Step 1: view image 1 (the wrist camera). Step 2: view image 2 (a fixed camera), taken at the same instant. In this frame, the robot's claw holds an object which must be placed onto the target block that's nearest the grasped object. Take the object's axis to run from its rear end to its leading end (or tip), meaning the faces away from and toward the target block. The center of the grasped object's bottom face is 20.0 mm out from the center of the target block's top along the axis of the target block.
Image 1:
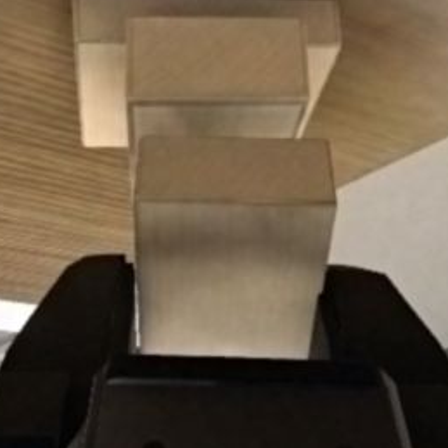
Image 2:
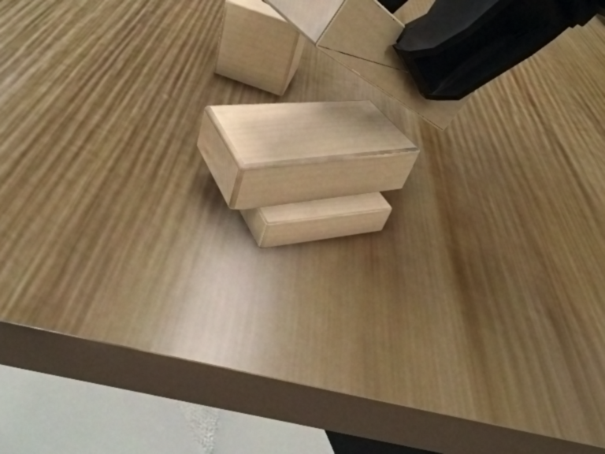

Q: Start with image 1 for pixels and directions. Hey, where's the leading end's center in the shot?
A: (225, 271)

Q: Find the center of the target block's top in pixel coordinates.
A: (208, 177)

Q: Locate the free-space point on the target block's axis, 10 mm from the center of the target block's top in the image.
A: (209, 227)

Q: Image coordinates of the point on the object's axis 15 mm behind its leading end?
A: (226, 337)

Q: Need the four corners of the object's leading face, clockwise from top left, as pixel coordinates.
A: (138, 132), (329, 136), (291, 376), (146, 374)

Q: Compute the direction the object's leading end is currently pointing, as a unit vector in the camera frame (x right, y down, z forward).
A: [0.01, -0.73, 0.68]

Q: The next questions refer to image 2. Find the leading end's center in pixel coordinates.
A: (356, 69)

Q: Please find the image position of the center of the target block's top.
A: (316, 127)

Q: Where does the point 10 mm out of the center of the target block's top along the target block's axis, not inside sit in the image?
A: (325, 97)

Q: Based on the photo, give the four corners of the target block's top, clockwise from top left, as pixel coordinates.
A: (200, 103), (371, 97), (422, 149), (242, 168)

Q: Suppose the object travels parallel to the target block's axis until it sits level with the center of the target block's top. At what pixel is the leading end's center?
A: (335, 130)

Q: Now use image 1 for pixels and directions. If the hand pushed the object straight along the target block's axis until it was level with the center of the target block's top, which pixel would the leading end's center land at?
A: (222, 165)

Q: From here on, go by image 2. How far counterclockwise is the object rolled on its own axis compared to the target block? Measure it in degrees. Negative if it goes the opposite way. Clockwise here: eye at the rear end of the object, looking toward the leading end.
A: +1.0

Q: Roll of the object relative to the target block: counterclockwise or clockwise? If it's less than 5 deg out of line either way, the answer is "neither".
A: neither

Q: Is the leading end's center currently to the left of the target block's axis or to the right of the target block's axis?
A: right

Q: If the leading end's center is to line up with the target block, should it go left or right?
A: left

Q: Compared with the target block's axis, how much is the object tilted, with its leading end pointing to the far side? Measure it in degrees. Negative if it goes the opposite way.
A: -19.8

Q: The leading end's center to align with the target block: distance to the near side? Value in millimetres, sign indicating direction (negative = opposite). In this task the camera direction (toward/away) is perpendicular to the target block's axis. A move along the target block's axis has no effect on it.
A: +1.8

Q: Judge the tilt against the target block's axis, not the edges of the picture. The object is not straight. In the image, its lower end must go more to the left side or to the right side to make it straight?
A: right

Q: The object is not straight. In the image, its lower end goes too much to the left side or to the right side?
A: left
